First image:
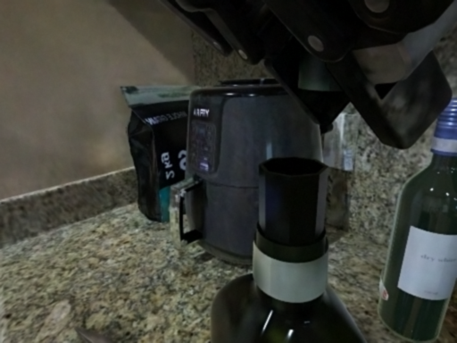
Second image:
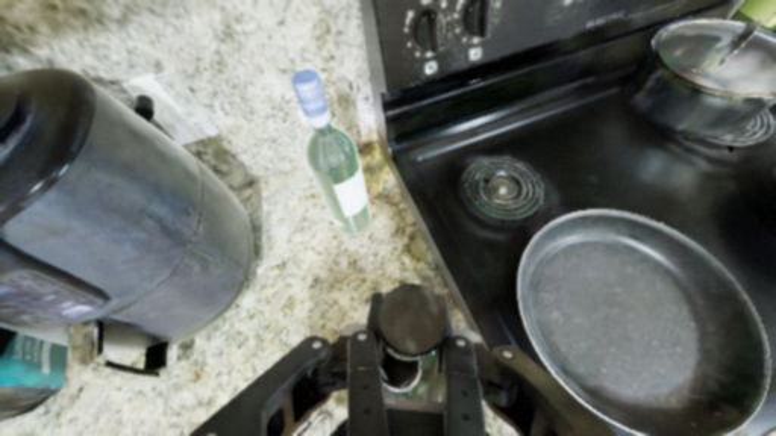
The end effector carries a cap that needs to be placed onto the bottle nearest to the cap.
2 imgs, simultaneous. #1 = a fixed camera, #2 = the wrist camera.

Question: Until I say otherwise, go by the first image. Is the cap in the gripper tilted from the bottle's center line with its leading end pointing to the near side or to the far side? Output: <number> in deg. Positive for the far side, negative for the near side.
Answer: 3

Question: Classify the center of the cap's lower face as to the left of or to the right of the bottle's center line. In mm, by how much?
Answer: Right, 16.0 mm
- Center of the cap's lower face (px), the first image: (345, 86)
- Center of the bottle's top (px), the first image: (292, 165)
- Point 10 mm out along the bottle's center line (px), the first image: (293, 139)
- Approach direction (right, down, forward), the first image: [0.05, 0.94, 0.33]
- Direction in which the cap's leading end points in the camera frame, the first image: [0.04, 0.92, 0.38]
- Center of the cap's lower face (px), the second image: (408, 329)
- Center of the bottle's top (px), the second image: (396, 362)
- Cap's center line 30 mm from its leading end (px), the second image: (411, 319)
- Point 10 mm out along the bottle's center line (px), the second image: (396, 361)
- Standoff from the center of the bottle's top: 27.4 mm
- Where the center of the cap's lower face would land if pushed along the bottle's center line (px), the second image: (408, 336)
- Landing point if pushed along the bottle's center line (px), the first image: (338, 164)

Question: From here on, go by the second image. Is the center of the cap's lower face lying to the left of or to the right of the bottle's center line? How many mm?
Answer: Right, 7.5 mm
